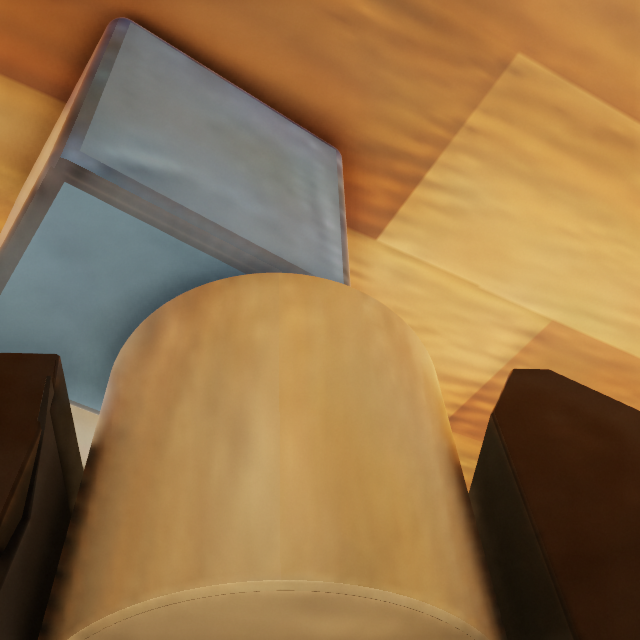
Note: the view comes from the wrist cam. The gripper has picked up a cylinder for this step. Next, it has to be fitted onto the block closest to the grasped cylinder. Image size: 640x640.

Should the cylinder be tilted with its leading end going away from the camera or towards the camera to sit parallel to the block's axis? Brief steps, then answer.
If it were straight, the cylinder would be seen about 51° from end-on
It's seen about 42° from end-on
Its rear end leans 51 - 42 = 9° towards the camera, so its leading end points away from the camera
Answer: towards

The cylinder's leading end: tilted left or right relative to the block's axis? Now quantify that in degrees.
0 degrees

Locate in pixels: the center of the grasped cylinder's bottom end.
[275, 406]

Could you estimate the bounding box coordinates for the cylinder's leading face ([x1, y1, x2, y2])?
[109, 268, 436, 514]

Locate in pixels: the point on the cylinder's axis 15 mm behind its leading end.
[275, 544]

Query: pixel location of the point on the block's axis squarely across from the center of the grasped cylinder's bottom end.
[130, 403]

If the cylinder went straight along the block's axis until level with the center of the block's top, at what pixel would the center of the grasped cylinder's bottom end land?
[277, 341]
